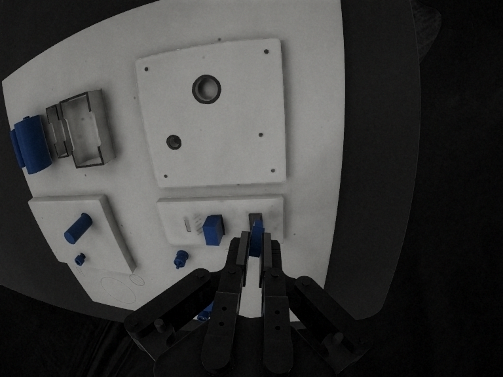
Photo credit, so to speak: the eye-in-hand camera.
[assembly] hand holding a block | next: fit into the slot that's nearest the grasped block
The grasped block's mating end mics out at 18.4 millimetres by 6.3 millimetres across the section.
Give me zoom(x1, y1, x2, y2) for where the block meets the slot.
zoom(210, 190, 310, 290)
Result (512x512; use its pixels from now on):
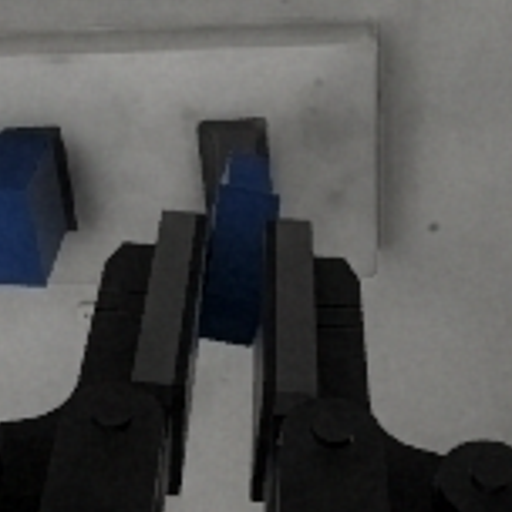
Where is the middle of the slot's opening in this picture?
(236, 176)
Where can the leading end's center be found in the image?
(238, 196)
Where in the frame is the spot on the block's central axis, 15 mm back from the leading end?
(233, 263)
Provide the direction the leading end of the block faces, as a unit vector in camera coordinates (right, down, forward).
[0.07, -0.53, 0.84]
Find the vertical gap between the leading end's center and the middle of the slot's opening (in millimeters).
17.1 mm
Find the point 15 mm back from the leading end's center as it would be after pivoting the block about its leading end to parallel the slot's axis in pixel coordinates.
(234, 257)
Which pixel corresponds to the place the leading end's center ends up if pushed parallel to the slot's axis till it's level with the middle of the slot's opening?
(242, 137)
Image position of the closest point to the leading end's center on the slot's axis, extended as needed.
(231, 237)
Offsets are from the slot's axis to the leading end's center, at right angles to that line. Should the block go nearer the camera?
No
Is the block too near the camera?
Yes
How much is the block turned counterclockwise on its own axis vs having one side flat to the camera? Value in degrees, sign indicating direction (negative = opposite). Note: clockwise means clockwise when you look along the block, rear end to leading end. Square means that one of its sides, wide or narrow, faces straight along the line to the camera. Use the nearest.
-9
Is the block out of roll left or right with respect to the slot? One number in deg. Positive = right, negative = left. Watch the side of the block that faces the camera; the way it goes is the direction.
16
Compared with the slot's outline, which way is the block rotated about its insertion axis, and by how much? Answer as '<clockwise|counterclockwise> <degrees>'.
clockwise 16
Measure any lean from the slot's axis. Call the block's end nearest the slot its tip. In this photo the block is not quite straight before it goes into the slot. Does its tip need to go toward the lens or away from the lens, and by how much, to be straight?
Away from the lens, 5°
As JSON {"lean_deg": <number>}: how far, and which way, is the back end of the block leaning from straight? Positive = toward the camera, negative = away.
{"lean_deg": -5}
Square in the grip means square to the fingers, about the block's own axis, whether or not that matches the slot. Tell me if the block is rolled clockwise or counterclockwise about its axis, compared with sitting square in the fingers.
clockwise
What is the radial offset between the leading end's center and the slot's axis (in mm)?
8.5 mm
